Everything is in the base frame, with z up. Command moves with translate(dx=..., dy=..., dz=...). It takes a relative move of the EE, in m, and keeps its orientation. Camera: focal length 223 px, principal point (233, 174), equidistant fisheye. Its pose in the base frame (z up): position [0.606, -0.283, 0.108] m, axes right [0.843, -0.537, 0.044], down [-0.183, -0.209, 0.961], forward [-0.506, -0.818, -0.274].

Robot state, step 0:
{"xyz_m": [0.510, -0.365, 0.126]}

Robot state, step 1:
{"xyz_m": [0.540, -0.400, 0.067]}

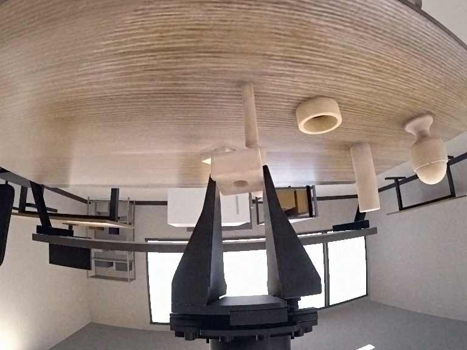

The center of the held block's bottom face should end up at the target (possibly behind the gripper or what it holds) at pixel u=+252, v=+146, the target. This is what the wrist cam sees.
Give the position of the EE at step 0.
[0.510, -0.365, 0.126]
